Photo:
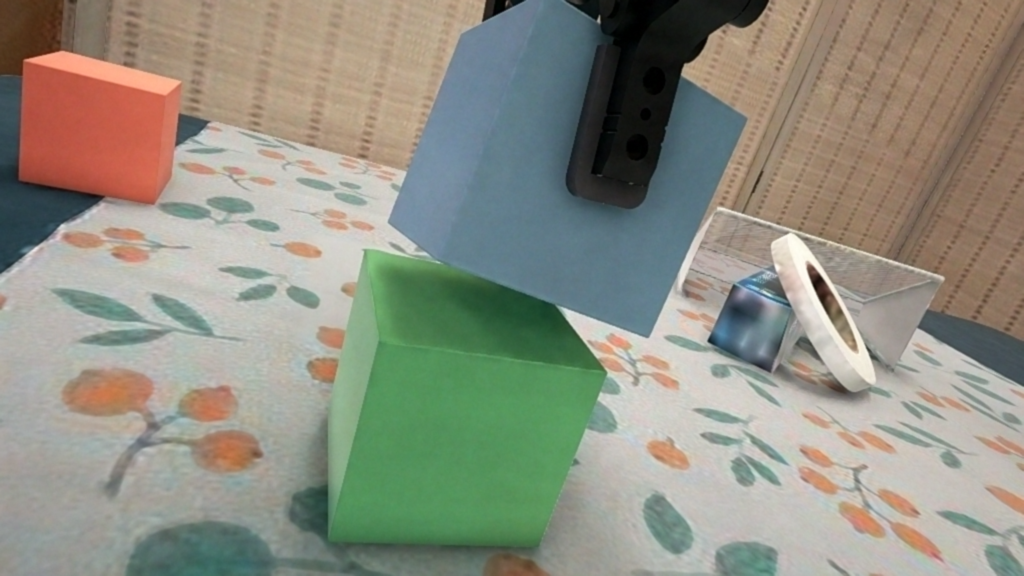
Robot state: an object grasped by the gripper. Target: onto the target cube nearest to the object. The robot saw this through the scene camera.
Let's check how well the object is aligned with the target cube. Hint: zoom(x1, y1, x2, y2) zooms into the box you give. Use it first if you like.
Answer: zoom(250, 0, 740, 490)
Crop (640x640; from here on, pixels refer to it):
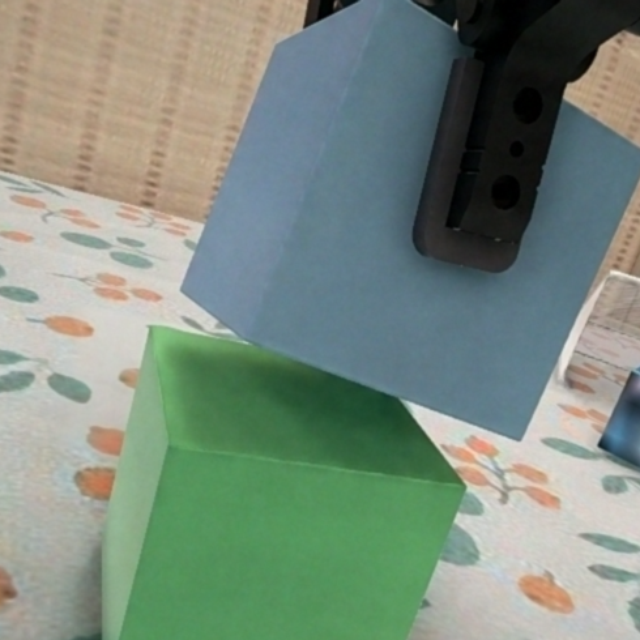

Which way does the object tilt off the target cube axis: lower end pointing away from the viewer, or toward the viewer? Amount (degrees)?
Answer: Toward, 14°
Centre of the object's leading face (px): (335, 360)
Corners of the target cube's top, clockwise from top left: (149, 322), (377, 368), (470, 486), (166, 442)
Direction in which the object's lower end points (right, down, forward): [-0.38, 0.92, 0.09]

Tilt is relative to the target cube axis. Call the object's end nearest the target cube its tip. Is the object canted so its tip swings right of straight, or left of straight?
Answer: Left

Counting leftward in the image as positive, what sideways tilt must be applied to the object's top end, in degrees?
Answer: 5°
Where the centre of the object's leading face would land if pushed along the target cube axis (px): (320, 408)
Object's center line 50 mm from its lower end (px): (414, 170)

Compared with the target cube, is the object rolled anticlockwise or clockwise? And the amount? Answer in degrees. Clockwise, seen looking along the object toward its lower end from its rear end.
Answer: Anticlockwise, 2°
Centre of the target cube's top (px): (295, 397)

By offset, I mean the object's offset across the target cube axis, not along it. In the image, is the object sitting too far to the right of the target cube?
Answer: Yes

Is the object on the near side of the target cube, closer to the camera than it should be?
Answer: Yes

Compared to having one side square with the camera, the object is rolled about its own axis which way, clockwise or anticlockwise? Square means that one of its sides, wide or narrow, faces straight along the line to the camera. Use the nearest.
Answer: Anticlockwise
